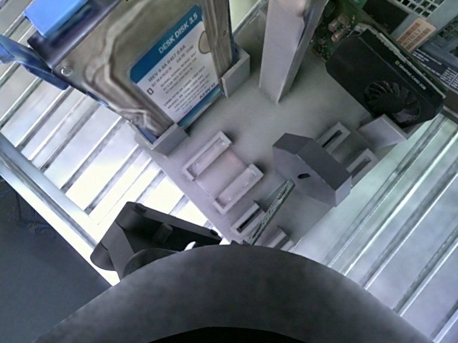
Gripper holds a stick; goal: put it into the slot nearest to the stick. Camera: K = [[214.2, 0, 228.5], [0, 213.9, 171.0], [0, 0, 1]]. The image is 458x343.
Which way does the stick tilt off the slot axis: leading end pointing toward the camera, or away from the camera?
toward
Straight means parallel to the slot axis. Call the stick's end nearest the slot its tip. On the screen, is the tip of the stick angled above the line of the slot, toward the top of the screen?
Yes
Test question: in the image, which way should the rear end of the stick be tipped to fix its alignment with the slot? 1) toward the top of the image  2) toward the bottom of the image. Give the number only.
1
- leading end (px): (292, 181)
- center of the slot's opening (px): (302, 176)
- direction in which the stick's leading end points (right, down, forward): [0.52, -0.84, -0.19]
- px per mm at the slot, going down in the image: 1.4
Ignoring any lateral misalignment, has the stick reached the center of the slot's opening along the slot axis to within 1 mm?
no
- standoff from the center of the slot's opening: 8.0 mm
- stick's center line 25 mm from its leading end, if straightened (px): (268, 204)
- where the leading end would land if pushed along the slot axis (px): (300, 173)
